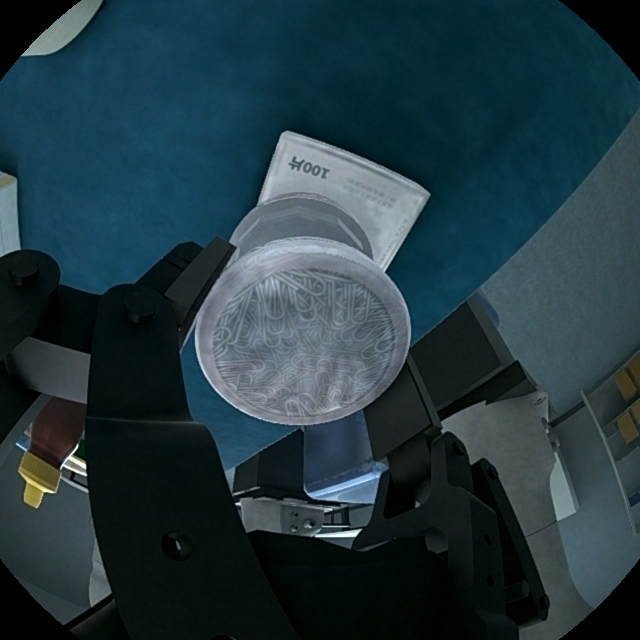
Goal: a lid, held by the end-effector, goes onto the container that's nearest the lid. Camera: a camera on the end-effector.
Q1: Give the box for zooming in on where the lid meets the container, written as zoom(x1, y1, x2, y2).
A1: zoom(150, 100, 500, 450)
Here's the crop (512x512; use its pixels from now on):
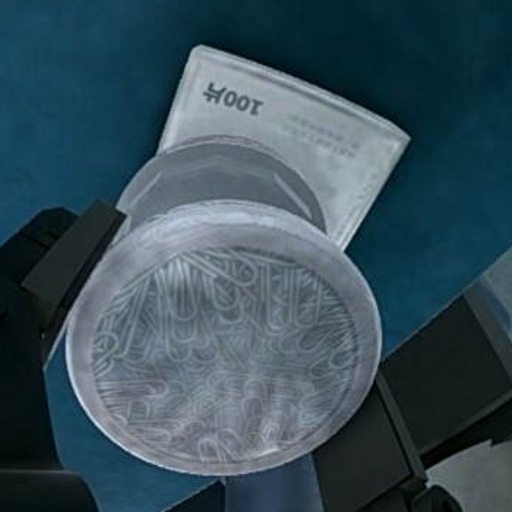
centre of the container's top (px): [216, 264]
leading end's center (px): [224, 347]
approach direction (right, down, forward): [-0.02, -0.67, 0.74]
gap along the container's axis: 31 mm
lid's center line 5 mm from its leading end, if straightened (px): [223, 365]
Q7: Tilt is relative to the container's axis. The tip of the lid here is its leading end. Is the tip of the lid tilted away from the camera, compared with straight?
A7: Yes
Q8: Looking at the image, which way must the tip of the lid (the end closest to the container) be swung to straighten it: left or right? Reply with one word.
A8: right
